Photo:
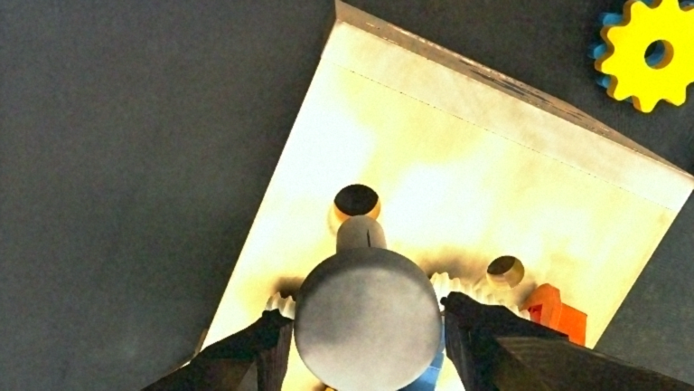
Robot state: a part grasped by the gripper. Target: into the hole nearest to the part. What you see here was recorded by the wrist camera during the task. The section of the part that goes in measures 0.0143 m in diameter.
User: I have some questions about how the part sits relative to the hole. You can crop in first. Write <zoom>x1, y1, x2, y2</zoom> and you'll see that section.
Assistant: <zoom>220, 160, 450, 390</zoom>
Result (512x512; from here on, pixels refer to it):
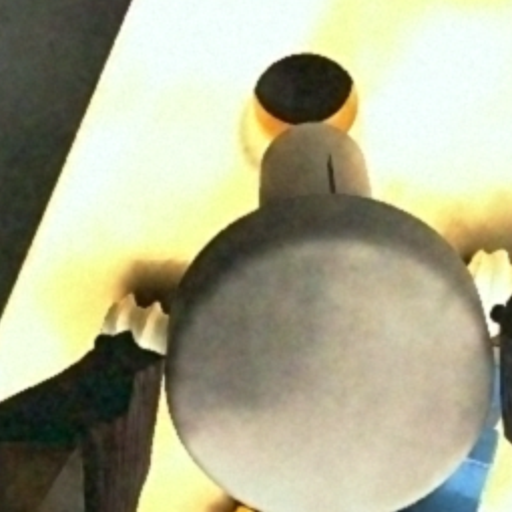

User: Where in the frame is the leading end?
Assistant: (313, 171)

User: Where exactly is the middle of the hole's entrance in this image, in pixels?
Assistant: (304, 104)

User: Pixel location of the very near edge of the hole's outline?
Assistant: (300, 53)

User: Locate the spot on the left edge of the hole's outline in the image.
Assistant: (251, 109)

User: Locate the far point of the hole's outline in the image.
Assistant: (309, 154)

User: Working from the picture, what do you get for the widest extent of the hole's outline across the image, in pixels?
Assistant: 107 px

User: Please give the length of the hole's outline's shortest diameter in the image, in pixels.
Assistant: 100 px

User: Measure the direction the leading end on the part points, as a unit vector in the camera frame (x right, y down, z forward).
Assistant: [-0.01, -0.32, 0.95]

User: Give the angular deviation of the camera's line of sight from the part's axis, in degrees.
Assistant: 22.4°

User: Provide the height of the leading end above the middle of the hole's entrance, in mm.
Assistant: 19.4 mm

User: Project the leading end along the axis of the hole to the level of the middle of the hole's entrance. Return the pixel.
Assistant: (308, 119)

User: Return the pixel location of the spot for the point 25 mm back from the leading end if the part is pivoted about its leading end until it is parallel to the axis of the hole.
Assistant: (321, 255)

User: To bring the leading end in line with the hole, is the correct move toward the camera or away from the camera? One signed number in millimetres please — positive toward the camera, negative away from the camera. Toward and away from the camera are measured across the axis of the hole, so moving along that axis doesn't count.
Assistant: 2.3

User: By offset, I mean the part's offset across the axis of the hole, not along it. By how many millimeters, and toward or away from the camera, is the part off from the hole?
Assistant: 2.3 mm away from the camera.

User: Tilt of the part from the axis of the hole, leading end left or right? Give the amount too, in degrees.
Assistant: Right, 0.3°

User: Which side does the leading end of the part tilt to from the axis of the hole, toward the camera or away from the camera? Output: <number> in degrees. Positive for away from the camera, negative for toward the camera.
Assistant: 0.3

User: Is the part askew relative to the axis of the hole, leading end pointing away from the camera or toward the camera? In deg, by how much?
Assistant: Away, 0.3°

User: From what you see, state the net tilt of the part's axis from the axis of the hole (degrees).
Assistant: 0.5°

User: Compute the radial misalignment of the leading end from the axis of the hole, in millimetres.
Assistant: 2.3 mm
